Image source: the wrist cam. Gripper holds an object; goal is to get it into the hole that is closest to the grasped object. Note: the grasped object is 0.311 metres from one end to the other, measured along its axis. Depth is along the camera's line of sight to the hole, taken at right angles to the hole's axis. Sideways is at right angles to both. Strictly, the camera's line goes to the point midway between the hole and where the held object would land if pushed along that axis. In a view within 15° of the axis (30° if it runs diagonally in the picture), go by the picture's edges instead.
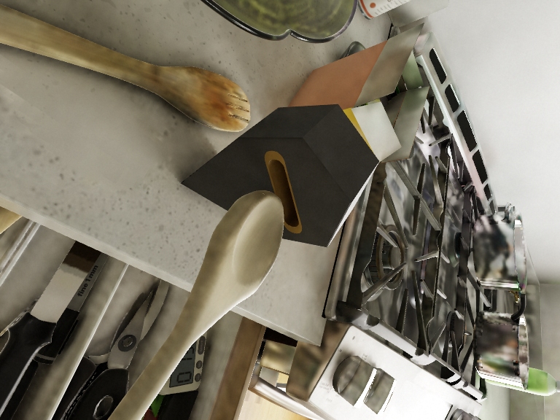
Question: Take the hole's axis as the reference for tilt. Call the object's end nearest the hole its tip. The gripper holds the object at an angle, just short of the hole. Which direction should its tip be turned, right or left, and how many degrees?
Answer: Right, 6 degrees
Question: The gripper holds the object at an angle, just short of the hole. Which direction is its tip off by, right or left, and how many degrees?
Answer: Left, 6 degrees
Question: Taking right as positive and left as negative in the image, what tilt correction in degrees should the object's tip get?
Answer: 6°
